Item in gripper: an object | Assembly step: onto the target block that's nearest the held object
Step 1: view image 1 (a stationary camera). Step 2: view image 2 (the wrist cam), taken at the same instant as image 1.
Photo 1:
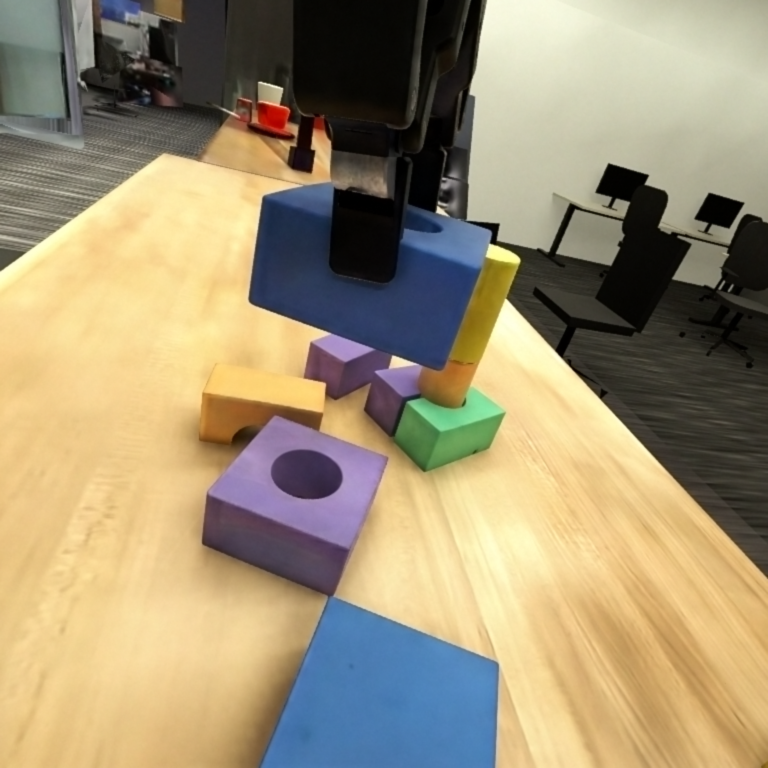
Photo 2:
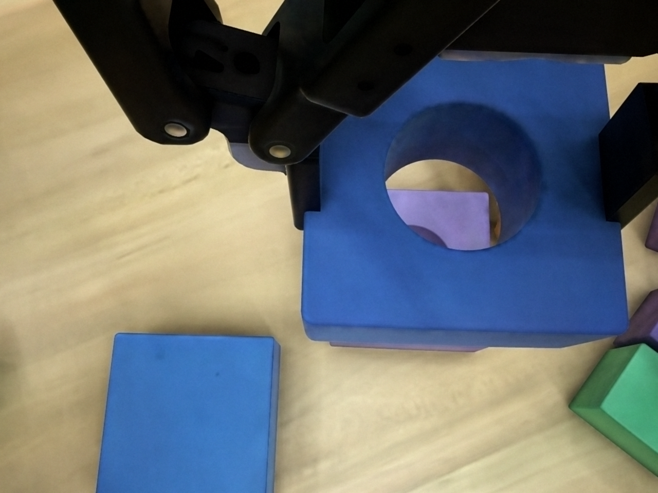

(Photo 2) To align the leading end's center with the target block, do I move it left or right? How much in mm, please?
6.4 mm right

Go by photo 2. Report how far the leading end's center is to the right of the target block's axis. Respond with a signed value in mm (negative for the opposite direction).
-6.4

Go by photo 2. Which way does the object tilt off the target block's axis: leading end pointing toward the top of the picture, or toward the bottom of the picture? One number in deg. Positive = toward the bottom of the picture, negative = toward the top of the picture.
-0.3
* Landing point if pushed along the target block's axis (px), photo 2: x=398, y=287

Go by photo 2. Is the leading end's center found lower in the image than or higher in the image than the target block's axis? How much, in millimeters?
11.4 mm lower

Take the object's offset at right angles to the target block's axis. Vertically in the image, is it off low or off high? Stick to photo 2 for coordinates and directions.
Low
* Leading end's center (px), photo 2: x=435, y=219
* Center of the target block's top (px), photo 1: x=307, y=472
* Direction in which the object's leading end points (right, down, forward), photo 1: [-0.25, 0.83, 0.49]
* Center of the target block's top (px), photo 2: x=411, y=263

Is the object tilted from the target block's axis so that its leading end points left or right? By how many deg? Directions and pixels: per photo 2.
0.4° left
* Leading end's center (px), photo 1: x=369, y=305
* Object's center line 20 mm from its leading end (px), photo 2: x=447, y=197
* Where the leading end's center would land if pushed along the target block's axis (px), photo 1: x=323, y=486
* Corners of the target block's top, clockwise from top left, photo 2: x=333, y=186, x=489, y=190, x=495, y=346, x=327, y=341
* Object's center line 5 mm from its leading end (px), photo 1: x=372, y=294
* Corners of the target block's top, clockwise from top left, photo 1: x=274, y=413, x=390, y=455, x=351, y=550, x=204, y=492
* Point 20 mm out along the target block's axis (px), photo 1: x=314, y=443
